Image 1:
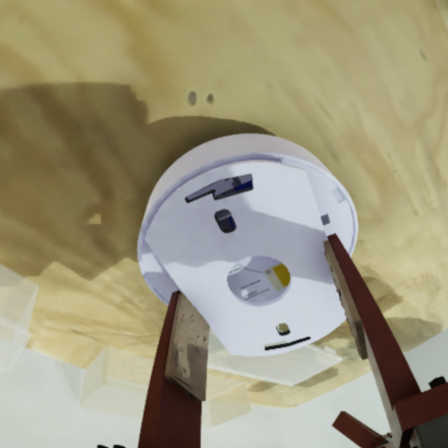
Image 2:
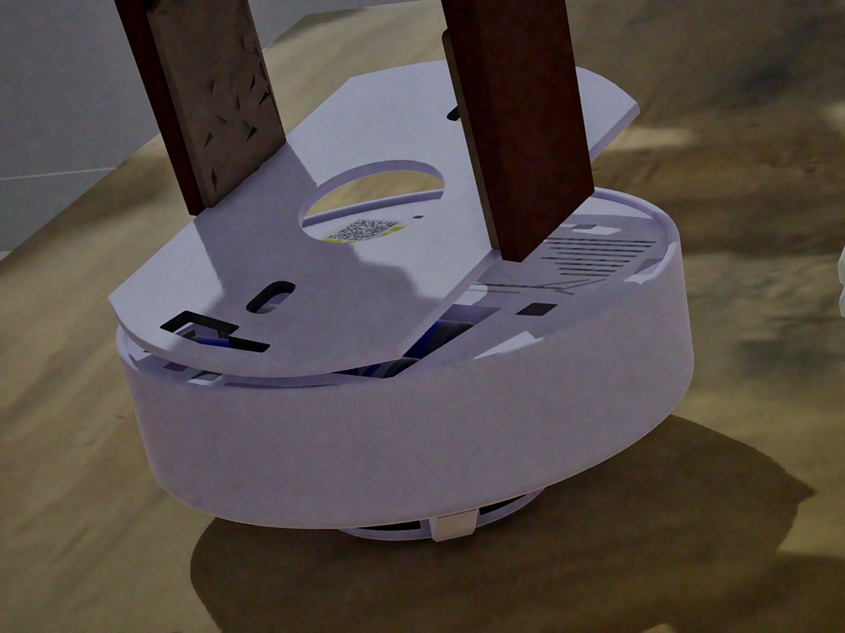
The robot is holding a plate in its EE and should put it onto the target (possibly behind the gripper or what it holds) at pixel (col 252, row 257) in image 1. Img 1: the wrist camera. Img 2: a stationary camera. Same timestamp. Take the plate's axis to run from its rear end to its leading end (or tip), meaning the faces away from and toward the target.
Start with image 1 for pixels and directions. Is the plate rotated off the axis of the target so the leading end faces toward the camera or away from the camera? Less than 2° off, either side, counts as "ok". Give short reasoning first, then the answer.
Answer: Leading end at [258, 280]
10 mm back along its center line: [258, 297]
If it were straight, that would be at [263, 299]
The difference has a component of 3.1 px toward the camera
At about 1.6 px/mm, that's 3.1 / 1.6 = 1.9 mm
Its rear end leans asin(1.9 / 10) = 11° that way, so its leading end points away from the camera
So: away
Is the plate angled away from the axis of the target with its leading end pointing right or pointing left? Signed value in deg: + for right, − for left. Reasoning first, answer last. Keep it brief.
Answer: Leading end at [258, 280]
10 mm back along its center line: [258, 297]
If it were straight, that would be at [263, 299]
The difference has a component of 3.3 px left
At about 2.68 px/mm, that's 3.3 / 2.68 = 1.2 mm
Its rear end leans asin(1.2 / 10) = 7° that way, so its leading end points right
So: 7
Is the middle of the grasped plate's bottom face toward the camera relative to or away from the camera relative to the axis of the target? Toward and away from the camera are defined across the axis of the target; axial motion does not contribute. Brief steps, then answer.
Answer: Image 1: leading end at [258, 280], target at [252, 257]
Image 2: leading end at [377, 210], target at [397, 286]
Let g be the gap along the axis, d the offset away from image 1's camera, and s the offset to the right in image 1
s ≈ 0.2 mm
In image 1 it looks 9.2 mm out along the axis: 0.7 g + 0.71 d = 9.2
In image 2 it looks -0.8 mm across the axis (right is positive): 0.8 d - 0.6 s = -0.8
Solving: g = 14.0 mm, d = -0.8 mm
So: toward
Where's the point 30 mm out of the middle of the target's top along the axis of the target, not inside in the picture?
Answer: [266, 314]
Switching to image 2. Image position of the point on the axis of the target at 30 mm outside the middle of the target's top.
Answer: [364, 118]
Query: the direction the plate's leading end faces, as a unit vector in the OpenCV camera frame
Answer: [0.24, 0.81, 0.53]
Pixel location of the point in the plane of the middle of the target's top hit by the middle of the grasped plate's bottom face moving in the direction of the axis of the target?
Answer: [393, 287]
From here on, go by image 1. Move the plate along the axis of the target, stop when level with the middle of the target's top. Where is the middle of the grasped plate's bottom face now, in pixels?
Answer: [252, 256]
